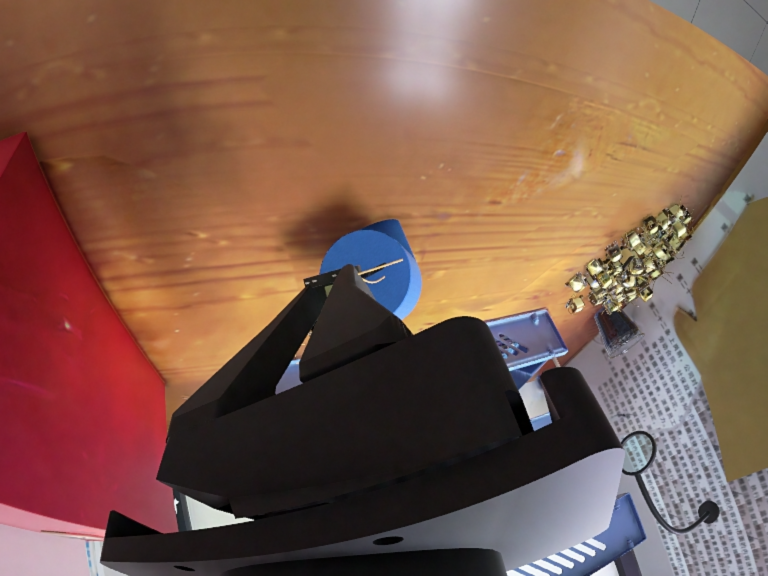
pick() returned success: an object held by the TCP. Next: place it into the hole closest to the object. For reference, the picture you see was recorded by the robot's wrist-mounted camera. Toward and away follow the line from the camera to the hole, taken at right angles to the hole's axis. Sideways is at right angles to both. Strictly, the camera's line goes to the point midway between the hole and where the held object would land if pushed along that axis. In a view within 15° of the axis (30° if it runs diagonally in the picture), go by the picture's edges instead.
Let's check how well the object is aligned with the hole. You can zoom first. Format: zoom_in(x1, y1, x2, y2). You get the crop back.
zoom_in(330, 200, 460, 330)
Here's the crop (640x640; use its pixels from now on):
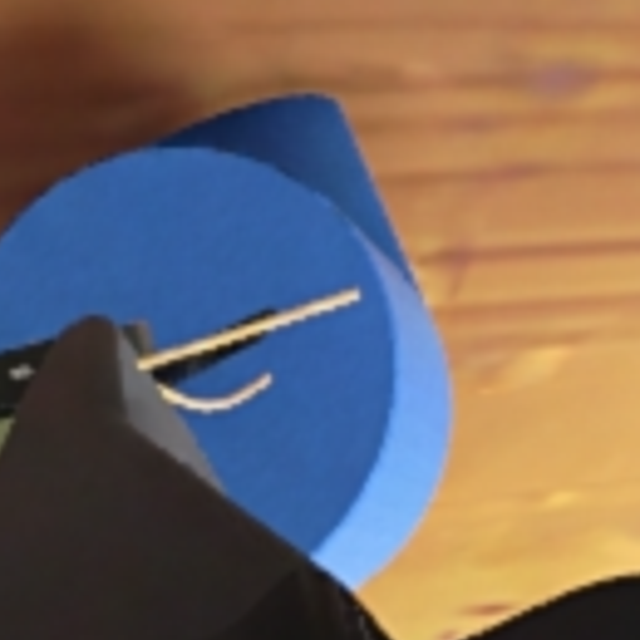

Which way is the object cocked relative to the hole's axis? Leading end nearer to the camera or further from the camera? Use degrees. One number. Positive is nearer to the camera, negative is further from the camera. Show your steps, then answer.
Leading end at [157, 407]
10 mm back along its center line: [132, 415]
If it were straight, that would be at [122, 393]
The difference has a component of 17.0 px nearer to the camera
At about 10.47 px/mm, that's 17.0 / 10.47 = 1.6 mm
Its rear end leans asin(1.6 / 10) = 9° that way, so its leading end points further from the camera
Answer: -9

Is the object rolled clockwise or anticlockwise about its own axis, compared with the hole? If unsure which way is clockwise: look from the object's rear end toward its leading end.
Clockwise

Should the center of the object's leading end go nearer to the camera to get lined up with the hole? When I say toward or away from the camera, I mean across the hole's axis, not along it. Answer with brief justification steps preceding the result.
Leading end at [157, 407], hole at [162, 376]
Gap along the axis ≈ 22.6 mm
Pushed straight in, it lands at [225, 433]
Its miss has a component of 80.2 px nearer to the camera
Scale that way ≈ 8.9 px/mm
Offset = 80.2 / 8.9 = 9.0 mm
Answer: No

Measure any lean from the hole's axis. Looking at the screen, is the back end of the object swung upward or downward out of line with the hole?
downward

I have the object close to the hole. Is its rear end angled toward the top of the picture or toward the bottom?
Bottom

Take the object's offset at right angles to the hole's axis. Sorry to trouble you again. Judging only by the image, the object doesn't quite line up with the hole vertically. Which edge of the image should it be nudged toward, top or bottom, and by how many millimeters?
Top, 3.0 mm

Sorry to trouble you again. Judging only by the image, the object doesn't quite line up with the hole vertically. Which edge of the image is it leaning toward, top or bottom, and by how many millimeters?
Bottom, 3.0 mm

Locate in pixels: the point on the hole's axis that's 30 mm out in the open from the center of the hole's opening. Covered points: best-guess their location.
[60, 331]

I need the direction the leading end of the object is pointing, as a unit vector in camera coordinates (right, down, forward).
[0.17, -0.09, 0.98]

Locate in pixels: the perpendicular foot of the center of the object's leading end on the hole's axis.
[88, 343]
